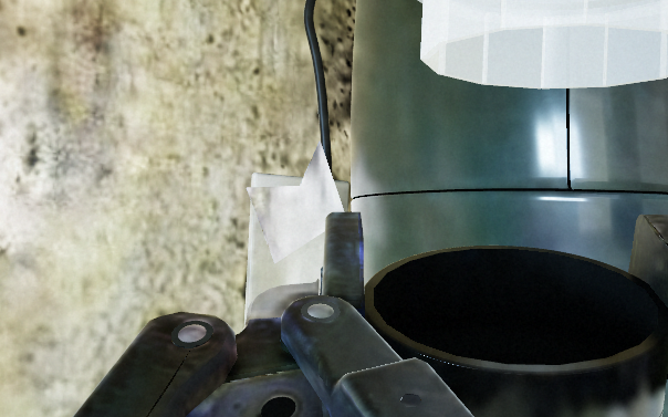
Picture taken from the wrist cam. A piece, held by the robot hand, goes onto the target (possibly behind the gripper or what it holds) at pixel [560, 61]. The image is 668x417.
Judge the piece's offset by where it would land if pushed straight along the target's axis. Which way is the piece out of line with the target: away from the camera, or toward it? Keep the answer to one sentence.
It is out of line away from the camera.

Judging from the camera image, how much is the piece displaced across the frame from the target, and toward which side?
7 mm toward the left

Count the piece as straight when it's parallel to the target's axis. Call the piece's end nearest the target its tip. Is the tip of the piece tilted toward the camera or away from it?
toward

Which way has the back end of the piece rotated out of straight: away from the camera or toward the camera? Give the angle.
Away from the camera, 21.3°
